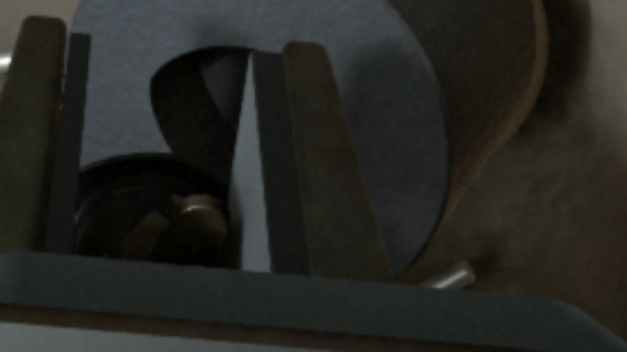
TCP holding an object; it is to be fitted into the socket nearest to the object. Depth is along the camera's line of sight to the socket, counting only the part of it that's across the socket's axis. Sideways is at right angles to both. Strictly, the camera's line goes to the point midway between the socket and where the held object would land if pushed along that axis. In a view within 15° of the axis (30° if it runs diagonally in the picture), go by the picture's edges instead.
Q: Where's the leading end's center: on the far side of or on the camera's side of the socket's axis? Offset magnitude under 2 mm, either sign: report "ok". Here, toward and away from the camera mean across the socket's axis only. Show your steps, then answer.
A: Leading end at (150, 229), socket at (244, 130)
Gap along the axis ≈ 24.6 mm
Pushed straight in, it lands at (245, 133)
Its miss has a component of 0.9 px away from the camera
Scale that way ≈ 6.78 px/mm
Offset = 0.9 / 6.78 = 0.1 mm
=> ok
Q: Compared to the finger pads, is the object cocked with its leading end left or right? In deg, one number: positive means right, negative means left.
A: 2
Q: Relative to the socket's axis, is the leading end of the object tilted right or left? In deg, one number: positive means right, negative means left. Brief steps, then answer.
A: Leading end at (150, 229)
10 mm back along its center line: (144, 290)
If it were straight, that would be at (105, 275)
The difference has a component of 38.6 px right
At about 9.77 px/mm, that's 38.6 / 9.77 = 4.0 mm
Its back end leans asin(4.0 / 10) = 24° that way, so its leading end points left
=> -24
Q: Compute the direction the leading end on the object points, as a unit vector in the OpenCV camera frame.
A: [0.06, -0.61, 0.79]
